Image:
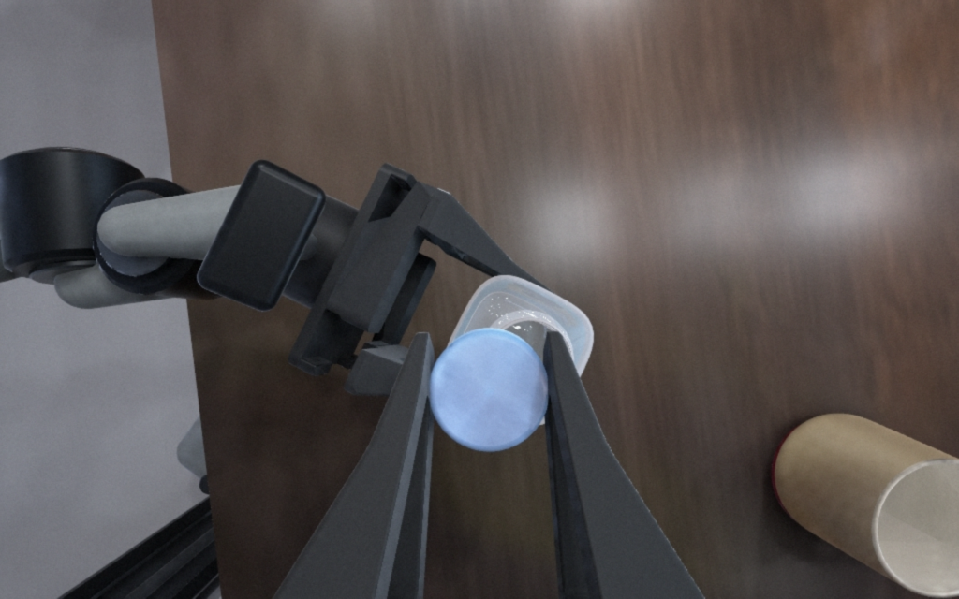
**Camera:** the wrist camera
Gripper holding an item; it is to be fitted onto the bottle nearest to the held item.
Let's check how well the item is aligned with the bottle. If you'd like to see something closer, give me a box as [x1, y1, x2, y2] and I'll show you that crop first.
[330, 240, 600, 510]
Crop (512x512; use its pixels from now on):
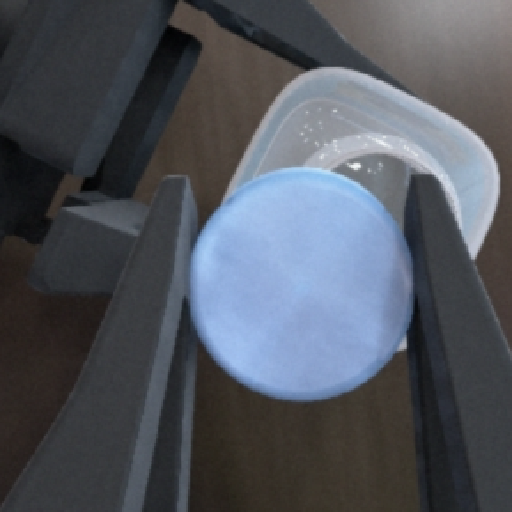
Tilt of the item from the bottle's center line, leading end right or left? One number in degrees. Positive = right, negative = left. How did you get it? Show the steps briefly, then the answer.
Leading end at (301,270)
10 mm back along its center line: (301,281)
If it were straight, that would be at (302,281)
The difference has a component of 1.4 px left
At about 7.26 px/mm, that's 1.4 / 7.26 = 0.2 mm
Its tail end leans asin(0.2 / 10) = 1° that way, so its leading end points right
Answer: 1
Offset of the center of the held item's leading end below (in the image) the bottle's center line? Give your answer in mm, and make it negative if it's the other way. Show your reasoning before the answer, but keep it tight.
Leading end at (301,270), bottle at (380,231)
Gap along the axis ≈ 12.3 mm
Pushed straight on, it lands at (301,258)
Its miss has a component of 26.8 px down in the image
Scale that way ≈ 6.18 px/mm
Offset = 26.8 / 6.18 = 4.3 mm
Answer: 4.3
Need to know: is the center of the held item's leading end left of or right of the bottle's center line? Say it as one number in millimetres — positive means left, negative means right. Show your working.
Leading end at (301,270), bottle at (380,231)
Gap along the axis ≈ 12.3 mm
Pushed straight on, it lands at (301,258)
Its miss has a component of 79.7 px left
Scale that way ≈ 6.16 px/mm
Offset = 79.7 / 6.16 = 12.9 mm
Answer: 12.9
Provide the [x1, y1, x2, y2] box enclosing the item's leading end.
[199, 167, 405, 373]
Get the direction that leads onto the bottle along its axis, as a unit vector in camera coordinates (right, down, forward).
[0.01, 0.02, 1.00]
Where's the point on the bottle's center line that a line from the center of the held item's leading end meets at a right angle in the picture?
(388,240)
